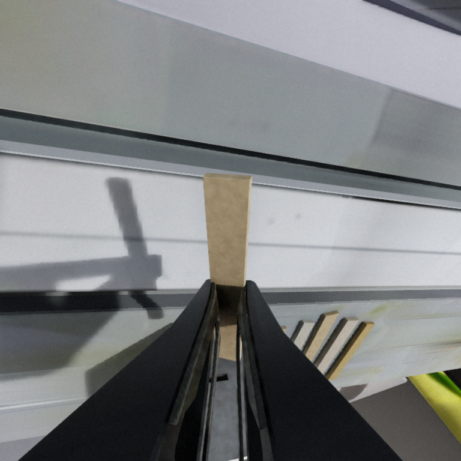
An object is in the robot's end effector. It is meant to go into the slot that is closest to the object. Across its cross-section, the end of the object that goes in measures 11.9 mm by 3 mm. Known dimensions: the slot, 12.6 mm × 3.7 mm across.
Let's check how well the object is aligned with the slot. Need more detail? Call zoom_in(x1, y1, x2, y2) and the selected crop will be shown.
zoom_in(130, 260, 310, 440)
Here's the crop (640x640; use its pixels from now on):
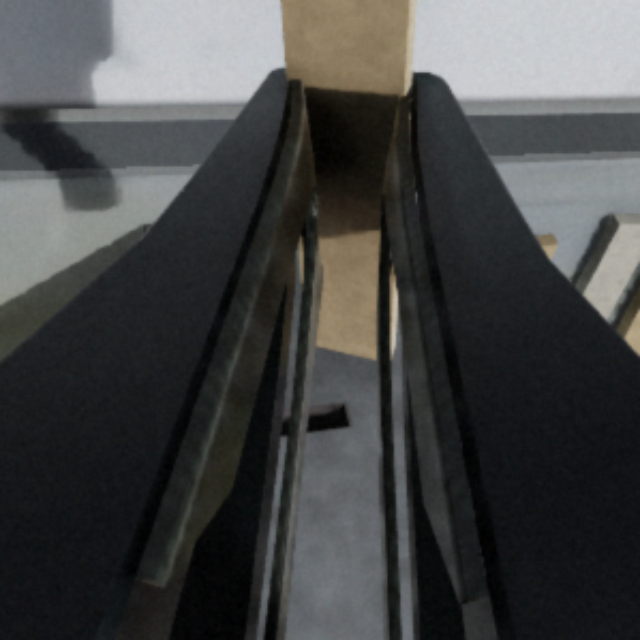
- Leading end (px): [350, 344]
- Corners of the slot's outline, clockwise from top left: [265, 413], [344, 403], [349, 426], [269, 437]
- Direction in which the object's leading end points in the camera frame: [0.01, 0.81, 0.58]
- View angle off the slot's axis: 31°
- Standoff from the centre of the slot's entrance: 29.0 mm
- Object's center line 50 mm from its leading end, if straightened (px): [448, 57]
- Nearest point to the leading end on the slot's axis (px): [346, 301]
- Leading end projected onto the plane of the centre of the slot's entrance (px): [309, 464]
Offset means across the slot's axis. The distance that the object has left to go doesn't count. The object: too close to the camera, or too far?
Too close
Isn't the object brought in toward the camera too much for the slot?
Yes
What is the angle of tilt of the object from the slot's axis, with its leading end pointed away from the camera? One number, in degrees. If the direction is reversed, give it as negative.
8
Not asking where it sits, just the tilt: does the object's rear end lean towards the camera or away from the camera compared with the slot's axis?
Towards
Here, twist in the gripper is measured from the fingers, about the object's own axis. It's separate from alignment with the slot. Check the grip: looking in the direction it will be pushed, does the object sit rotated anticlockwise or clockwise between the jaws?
It sits rotated clockwise between the jaws.
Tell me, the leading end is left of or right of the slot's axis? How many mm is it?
Right, 2.4 mm
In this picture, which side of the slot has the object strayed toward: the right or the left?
It has strayed toward the right.
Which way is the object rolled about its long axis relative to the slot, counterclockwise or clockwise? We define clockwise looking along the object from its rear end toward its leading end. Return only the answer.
Clockwise
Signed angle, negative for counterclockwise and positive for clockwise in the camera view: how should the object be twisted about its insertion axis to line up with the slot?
-30°
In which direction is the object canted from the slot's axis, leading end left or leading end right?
Right
